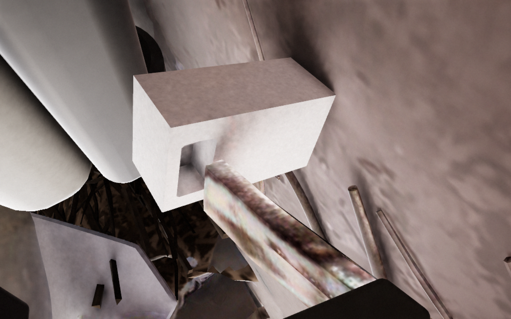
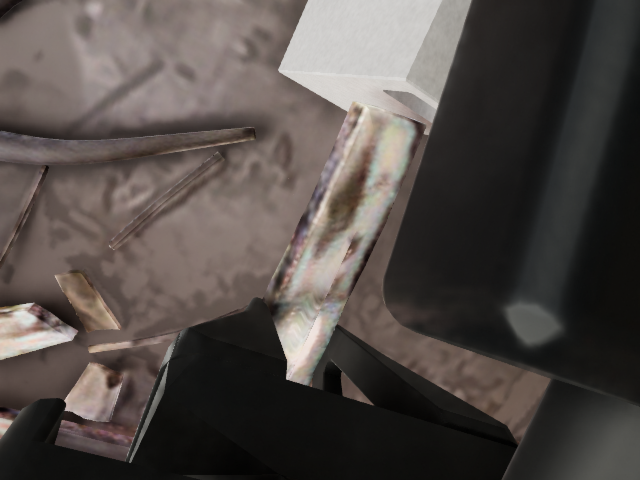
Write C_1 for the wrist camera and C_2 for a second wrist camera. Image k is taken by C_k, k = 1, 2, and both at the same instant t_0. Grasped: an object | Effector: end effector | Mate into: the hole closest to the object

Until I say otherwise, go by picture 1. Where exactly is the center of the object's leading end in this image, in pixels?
(211, 183)

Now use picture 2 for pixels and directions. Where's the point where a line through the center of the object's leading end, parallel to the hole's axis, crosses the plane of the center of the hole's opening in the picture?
(397, 99)

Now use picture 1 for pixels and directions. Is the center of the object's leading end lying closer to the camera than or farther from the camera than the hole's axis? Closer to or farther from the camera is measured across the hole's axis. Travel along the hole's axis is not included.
farther

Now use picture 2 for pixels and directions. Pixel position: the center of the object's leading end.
(392, 110)

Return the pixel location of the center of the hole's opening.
(429, 113)

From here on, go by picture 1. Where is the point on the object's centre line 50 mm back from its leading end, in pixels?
(306, 265)

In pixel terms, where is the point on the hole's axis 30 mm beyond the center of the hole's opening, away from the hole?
(237, 226)

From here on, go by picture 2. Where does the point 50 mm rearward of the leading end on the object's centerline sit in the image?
(324, 264)

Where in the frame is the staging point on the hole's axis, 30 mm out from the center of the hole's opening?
(381, 212)

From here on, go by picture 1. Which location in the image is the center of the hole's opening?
(196, 168)

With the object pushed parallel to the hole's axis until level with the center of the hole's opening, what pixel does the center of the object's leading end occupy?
(207, 178)

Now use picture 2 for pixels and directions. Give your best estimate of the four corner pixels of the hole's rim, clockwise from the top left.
(379, 89), (411, 92), (478, 137), (443, 130)

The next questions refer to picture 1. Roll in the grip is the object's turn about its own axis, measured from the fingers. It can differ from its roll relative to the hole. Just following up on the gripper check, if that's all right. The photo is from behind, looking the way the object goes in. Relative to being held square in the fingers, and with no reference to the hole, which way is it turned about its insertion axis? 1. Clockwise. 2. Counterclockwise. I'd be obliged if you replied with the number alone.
1

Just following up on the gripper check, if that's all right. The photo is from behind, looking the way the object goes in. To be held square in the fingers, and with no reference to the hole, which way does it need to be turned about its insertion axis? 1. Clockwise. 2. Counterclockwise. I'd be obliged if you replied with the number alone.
2

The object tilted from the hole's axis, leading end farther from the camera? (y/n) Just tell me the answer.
yes

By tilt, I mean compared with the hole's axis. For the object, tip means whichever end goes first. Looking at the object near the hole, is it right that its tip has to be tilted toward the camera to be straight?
Yes

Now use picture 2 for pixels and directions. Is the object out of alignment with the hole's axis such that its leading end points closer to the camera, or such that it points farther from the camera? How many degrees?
closer, 11.2 deg

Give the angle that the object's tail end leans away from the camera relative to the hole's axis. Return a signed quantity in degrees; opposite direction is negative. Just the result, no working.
11.2
